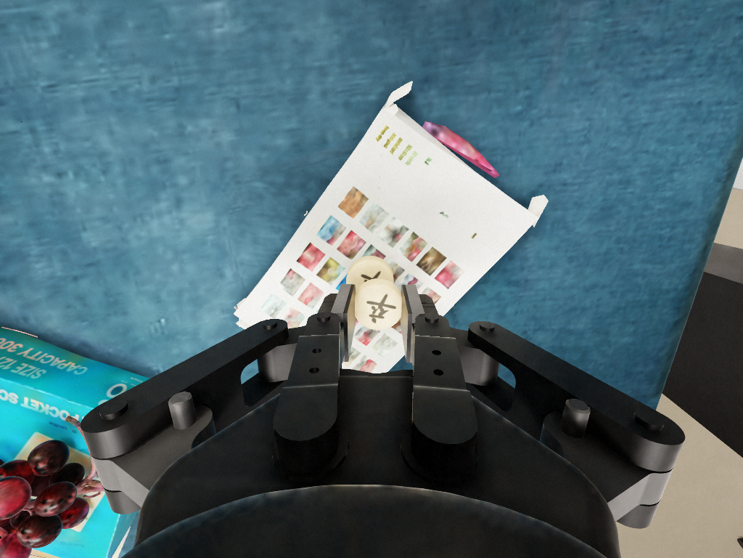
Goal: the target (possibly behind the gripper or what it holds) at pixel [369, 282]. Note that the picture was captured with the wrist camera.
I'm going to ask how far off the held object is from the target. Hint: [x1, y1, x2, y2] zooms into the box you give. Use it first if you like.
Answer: [310, 260, 450, 400]
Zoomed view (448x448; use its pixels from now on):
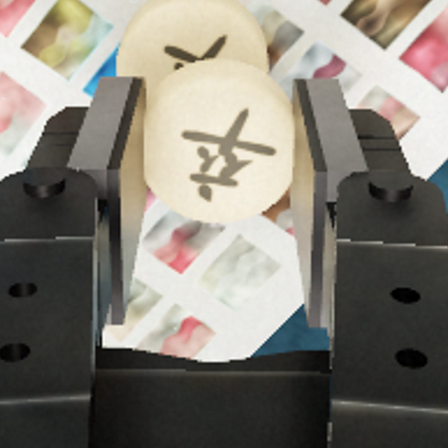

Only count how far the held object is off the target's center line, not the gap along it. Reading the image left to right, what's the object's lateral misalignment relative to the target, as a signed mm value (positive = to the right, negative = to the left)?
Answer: +5.0 mm

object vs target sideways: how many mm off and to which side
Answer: 5.0 mm, right

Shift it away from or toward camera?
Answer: Toward

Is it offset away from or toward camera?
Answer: Away

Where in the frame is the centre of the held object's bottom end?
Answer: x=218, y=128

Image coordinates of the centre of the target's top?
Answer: x=191, y=72

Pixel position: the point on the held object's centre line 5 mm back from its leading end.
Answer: x=218, y=141

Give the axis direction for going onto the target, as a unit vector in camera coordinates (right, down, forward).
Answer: [0.03, -0.33, 0.94]

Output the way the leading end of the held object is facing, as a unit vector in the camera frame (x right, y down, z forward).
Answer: [0.03, -0.34, 0.94]

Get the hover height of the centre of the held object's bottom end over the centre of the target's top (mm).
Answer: 4.6

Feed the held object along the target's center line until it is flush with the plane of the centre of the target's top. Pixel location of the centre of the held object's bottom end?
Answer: x=219, y=118

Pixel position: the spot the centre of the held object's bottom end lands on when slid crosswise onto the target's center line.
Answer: x=190, y=82
